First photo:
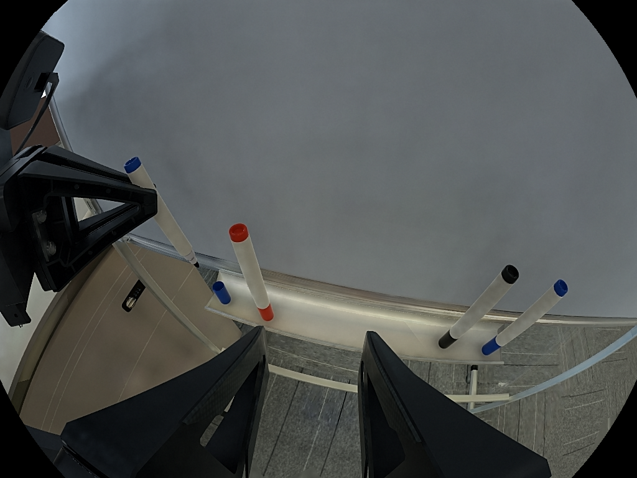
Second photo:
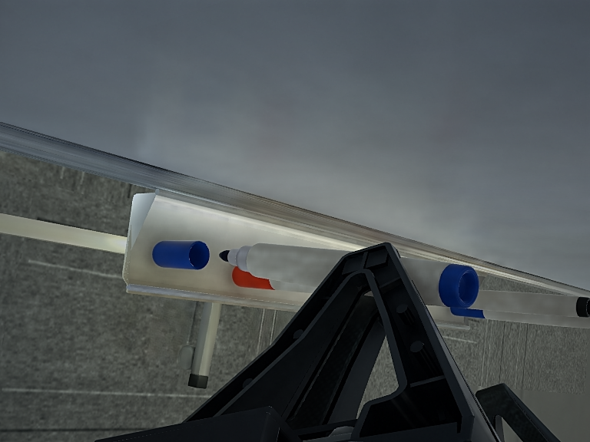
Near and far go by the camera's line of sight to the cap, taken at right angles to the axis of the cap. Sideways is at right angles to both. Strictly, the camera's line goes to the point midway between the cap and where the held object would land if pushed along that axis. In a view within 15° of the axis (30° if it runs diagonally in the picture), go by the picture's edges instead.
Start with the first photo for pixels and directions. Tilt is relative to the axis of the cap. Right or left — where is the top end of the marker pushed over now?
It is pushed over to the left.

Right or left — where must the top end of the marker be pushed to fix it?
It must be pushed to the right.

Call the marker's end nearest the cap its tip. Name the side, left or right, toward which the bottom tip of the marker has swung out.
right

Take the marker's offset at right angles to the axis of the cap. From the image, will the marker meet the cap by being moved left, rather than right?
No

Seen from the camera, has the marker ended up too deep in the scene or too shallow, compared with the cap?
Too deep

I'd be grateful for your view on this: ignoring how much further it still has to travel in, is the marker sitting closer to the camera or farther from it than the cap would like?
farther
